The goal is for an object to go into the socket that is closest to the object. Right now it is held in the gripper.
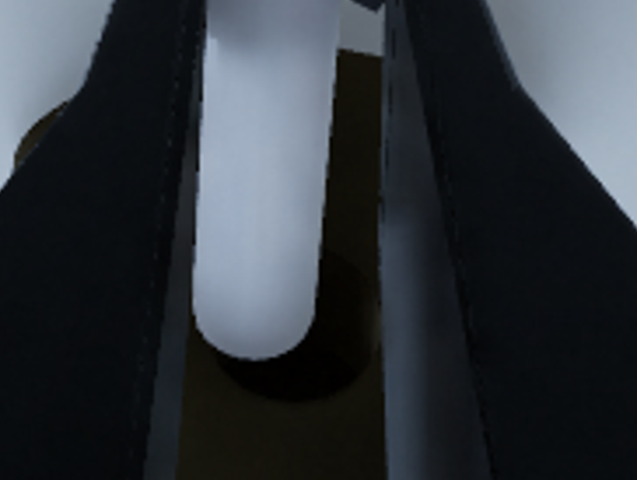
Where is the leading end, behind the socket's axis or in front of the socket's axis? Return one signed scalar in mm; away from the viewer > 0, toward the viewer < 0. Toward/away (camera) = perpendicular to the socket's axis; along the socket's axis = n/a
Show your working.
Leading end at [253, 310], socket at [292, 321]
Gap along the axis ≈ 3.1 mm
Pushed straight in, it lands at [252, 327]
Its miss has a component of 8.3 px toward the viewer
Scale that way ≈ 10.74 px/mm
Offset = 8.3 / 10.74 = 0.8 mm
So: -0.8

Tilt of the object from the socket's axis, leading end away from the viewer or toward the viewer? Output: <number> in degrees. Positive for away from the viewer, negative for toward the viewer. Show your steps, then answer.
Leading end at [253, 310]
30 mm back along its center line: [268, 77]
If it were straight, that would be at [260, 122]
The difference has a component of 47.1 px away from the viewer
At about 11.47 px/mm, that's 47.1 / 11.47 = 4.1 mm
Its back end leans asin(4.1 / 30) = 8° that way, so its leading end points toward the viewer
So: -8
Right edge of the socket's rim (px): [382, 325]
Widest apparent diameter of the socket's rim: 177 px
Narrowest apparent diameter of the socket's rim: 158 px
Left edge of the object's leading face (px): [192, 306]
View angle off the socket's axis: 27 degrees
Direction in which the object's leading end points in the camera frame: [-0.03, 0.67, 0.74]
